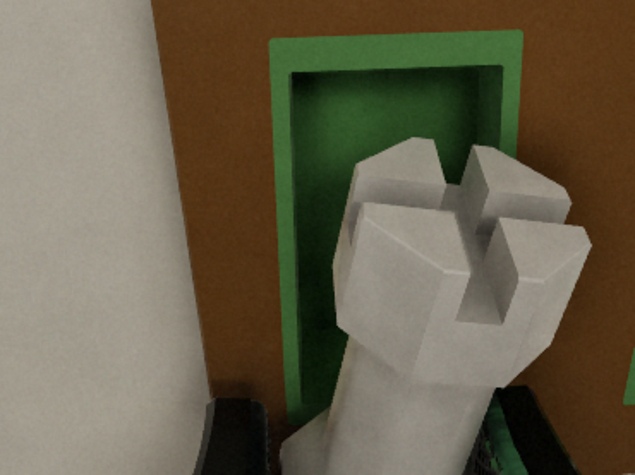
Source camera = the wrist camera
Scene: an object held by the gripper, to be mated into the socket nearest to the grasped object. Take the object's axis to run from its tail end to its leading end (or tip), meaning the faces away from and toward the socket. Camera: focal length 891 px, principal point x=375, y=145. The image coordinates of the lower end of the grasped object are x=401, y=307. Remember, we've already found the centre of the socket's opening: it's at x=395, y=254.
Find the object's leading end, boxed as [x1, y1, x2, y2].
[314, 131, 492, 445]
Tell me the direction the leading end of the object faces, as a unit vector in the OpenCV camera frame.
[-0.09, -0.53, 0.84]
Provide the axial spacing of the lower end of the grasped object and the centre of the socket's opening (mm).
3
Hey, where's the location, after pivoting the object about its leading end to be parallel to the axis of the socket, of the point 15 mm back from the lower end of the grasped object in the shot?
x=416, y=413
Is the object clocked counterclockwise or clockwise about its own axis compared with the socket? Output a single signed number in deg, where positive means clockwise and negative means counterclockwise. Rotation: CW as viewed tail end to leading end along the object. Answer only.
12
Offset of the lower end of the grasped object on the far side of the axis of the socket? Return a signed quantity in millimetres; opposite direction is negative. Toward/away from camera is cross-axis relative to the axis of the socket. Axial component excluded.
5
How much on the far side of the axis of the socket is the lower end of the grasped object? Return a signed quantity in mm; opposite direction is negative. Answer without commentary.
5
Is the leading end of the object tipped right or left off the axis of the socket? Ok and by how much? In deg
1° left
